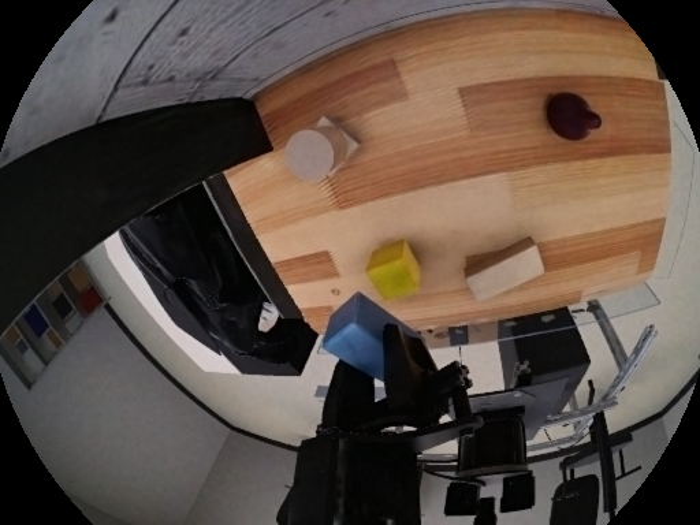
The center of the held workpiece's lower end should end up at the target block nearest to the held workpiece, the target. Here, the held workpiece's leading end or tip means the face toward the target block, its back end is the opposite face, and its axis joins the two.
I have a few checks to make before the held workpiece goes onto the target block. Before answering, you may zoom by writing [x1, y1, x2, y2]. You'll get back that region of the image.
[290, 240, 480, 430]
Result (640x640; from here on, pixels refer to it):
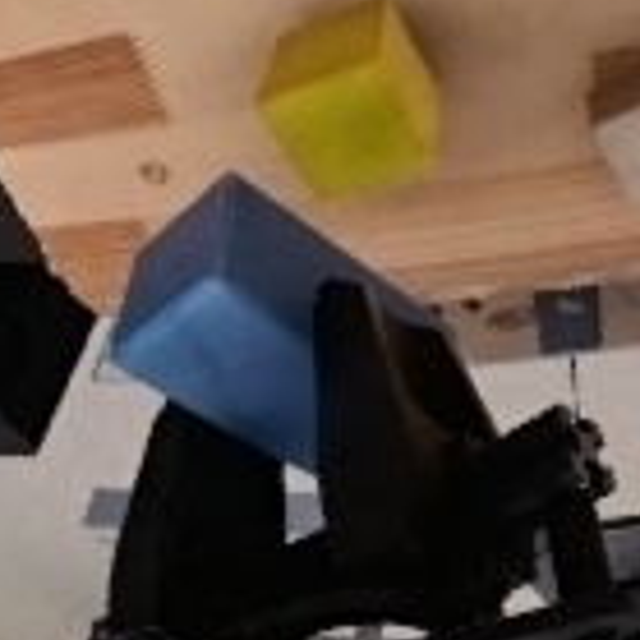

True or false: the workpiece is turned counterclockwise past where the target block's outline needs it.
True

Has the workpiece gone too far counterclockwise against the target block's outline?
Yes

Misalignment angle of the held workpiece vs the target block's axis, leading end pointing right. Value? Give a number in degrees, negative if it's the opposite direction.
-7.5

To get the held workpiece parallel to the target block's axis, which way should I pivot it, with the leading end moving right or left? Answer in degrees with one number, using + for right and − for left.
7.5

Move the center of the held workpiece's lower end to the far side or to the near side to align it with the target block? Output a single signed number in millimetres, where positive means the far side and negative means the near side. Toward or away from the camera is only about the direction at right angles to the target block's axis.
-13.7

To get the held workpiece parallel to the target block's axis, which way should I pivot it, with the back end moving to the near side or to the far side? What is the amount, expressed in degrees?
4.8 deg to the far side

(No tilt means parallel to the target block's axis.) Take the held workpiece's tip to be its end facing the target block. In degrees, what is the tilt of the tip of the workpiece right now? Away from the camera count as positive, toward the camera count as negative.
+4.8°

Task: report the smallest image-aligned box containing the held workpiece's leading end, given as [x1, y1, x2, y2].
[132, 163, 459, 393]

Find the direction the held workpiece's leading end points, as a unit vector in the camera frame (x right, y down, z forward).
[0.12, -0.51, 0.85]

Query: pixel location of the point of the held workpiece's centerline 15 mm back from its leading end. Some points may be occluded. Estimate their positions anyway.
[299, 351]

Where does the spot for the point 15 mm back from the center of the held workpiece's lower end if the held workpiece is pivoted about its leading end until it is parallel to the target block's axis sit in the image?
[287, 353]

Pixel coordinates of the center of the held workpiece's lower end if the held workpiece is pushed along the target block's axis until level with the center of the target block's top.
[326, 184]

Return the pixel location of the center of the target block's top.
[344, 138]

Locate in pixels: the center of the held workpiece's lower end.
[301, 293]

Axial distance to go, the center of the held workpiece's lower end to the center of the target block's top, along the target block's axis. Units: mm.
32.7 mm
